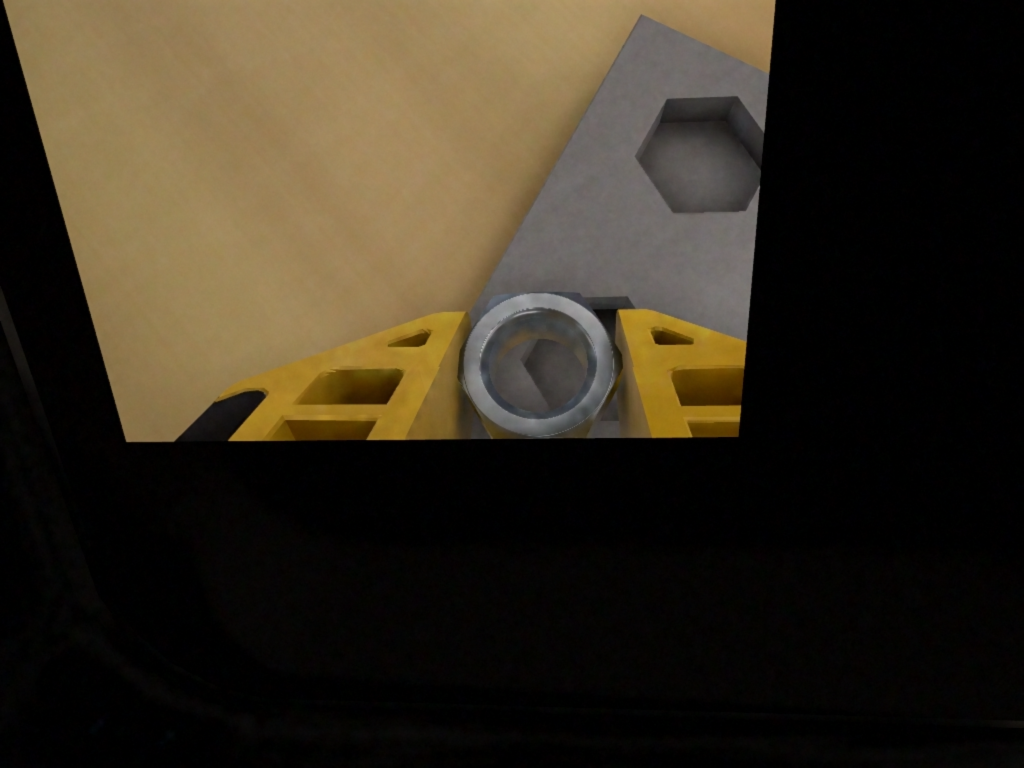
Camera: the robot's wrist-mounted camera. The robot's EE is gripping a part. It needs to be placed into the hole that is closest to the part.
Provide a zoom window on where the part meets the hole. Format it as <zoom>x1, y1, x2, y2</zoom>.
<zoom>320, 170, 760, 610</zoom>
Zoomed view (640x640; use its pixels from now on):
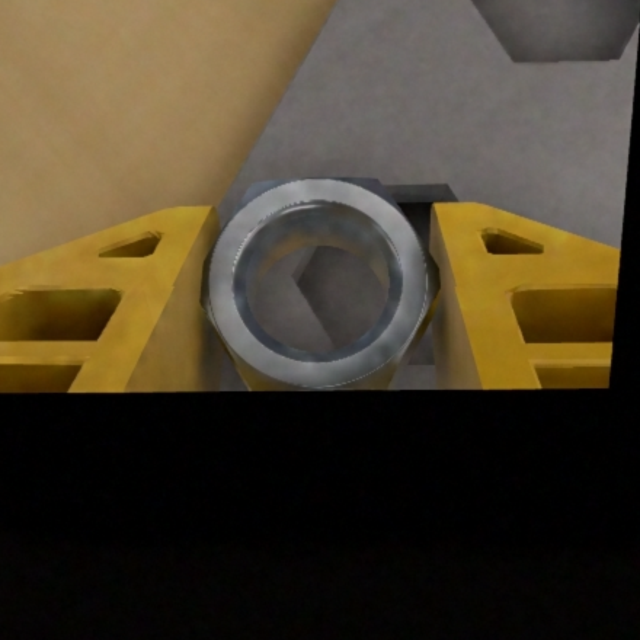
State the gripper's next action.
Tilt the part's rear end 8° toward the bottom of the picture, pivoting on its bottom. Shift the part 10 mm to the right and 8 mm toward the top of the picture. Then slide it straight in.
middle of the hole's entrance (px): [397, 274]
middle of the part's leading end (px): [320, 312]
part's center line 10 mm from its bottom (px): [317, 284]
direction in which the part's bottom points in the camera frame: [0.07, 0.28, 0.96]
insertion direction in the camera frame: [0.05, 0.14, 0.99]
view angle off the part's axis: 16°
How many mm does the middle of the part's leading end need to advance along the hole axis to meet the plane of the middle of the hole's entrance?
Unclear from nearly end-on: about 11 to 25 mm. A side view would help.
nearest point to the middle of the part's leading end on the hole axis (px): [409, 241]
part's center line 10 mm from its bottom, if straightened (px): [319, 298]
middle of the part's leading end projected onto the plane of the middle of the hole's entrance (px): [321, 334]
